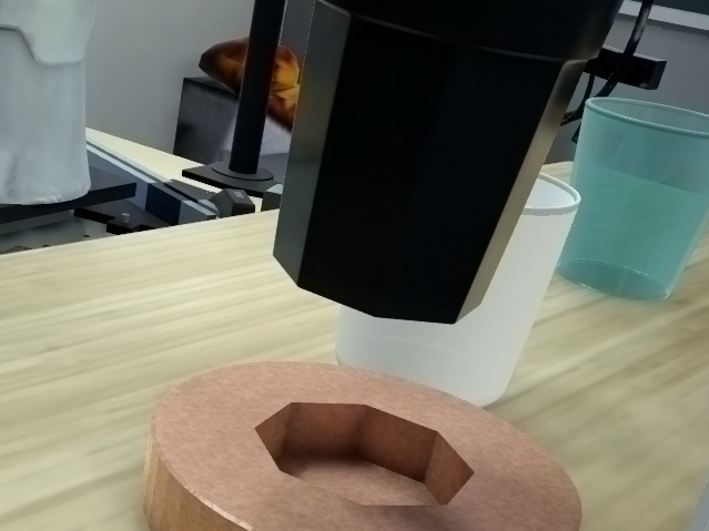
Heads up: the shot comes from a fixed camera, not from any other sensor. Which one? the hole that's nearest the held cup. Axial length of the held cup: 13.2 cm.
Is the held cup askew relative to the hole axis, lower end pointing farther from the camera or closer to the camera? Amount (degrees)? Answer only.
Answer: 0 deg
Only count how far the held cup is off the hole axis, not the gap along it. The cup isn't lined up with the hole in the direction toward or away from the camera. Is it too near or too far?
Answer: Too near
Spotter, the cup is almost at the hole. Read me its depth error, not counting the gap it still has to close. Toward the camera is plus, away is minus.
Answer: +2.5 mm
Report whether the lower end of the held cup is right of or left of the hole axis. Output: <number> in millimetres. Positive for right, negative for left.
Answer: -7.5
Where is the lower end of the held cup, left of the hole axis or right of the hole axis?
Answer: left
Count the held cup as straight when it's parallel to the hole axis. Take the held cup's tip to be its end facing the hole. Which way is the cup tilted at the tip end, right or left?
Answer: Left
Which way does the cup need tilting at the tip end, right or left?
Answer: Right
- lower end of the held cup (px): (375, 280)
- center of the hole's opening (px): (363, 450)
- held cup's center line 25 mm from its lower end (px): (403, 185)
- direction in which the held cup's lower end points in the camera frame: [-0.18, 0.86, 0.47]
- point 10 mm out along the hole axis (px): (371, 417)
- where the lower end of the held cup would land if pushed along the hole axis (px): (335, 447)
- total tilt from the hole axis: 3 deg
